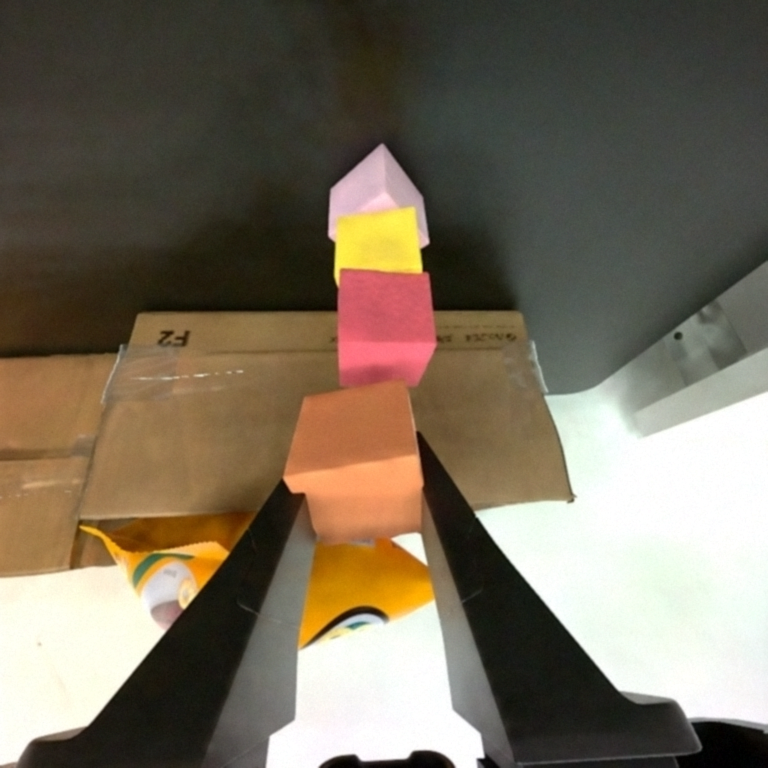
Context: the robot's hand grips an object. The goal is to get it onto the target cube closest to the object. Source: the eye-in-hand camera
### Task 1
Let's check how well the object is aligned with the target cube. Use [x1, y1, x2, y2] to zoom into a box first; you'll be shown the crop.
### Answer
[220, 310, 490, 580]
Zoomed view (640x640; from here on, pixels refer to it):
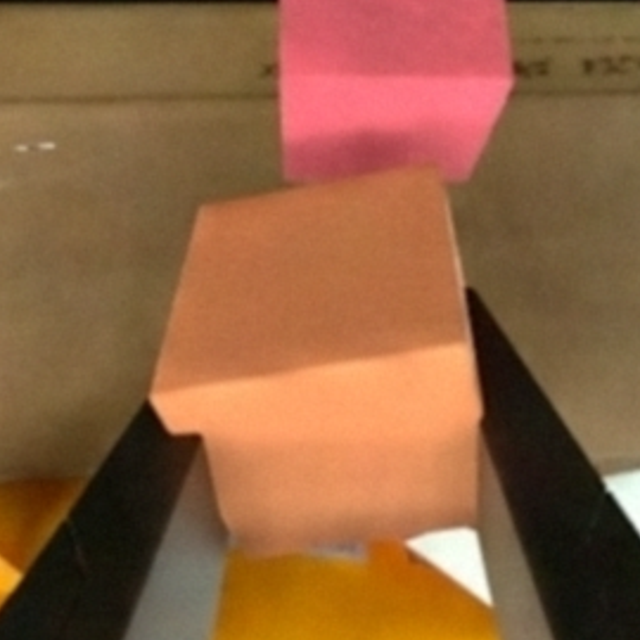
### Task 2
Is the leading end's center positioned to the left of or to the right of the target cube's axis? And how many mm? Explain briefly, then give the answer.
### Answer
Leading end at (345, 268), target cube at (387, 138)
Gap along the axis ≈ 22.5 mm
Pushed straight on, it lands at (343, 140)
Its miss has a component of 43.7 px left
Scale that way ≈ 5.95 px/mm
Offset = 43.7 / 5.95 = 7.3 mm
Final answer: left, 7.3 mm
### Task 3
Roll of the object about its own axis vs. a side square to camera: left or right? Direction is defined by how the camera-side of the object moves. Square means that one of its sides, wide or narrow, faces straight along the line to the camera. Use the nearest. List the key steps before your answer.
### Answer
Across its leading end, its midline runs from (236, 287) to (456, 248)
Square to the camera, that would run from (231, 267) to (457, 268)
So it's rolled about 14° left
Final answer: left
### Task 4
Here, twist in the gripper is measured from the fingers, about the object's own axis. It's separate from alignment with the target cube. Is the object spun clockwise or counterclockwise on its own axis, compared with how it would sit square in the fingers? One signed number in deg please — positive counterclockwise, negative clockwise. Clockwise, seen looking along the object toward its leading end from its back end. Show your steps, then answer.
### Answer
Across its leading end, its midline runs from (236, 287) to (456, 248)
Square in the fingers, that would run from (232, 273) to (457, 263)
So it's rolled about 10° counterclockwise
Final answer: +10
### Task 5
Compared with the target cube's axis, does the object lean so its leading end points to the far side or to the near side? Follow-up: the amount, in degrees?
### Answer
far side, 30 deg
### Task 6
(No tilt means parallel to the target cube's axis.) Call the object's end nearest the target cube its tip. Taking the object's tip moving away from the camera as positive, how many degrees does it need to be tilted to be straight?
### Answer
-30°
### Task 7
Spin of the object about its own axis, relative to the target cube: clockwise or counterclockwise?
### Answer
counterclockwise
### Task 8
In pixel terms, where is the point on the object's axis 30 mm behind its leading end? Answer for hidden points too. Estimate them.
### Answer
(343, 432)
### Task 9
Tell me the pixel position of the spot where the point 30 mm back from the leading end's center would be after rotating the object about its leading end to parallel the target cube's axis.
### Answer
(348, 474)
